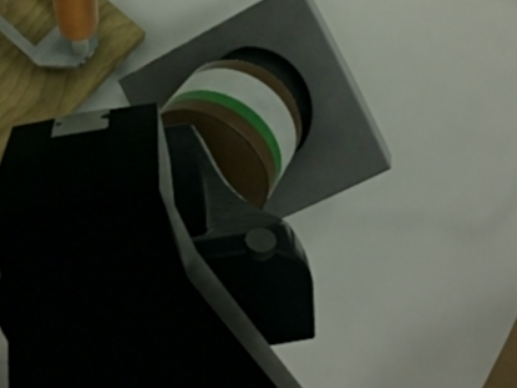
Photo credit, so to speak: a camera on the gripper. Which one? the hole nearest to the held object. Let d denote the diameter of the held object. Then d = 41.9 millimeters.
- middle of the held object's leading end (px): (242, 113)
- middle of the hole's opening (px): (248, 110)
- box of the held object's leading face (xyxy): [186, 58, 302, 165]
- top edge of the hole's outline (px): (249, 46)
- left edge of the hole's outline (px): (187, 108)
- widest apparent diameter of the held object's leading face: 125 px
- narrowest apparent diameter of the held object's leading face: 96 px
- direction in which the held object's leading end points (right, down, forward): [0.46, -0.52, 0.72]
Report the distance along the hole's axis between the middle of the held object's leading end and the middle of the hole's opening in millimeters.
Unclear when looking along the axis: about 0 to 16 mm. A look from the side would help.
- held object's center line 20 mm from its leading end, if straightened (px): (228, 122)
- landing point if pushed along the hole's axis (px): (249, 109)
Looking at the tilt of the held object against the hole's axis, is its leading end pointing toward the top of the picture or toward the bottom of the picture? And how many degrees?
up, 25°
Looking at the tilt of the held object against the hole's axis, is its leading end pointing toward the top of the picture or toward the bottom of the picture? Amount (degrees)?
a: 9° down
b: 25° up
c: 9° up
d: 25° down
b
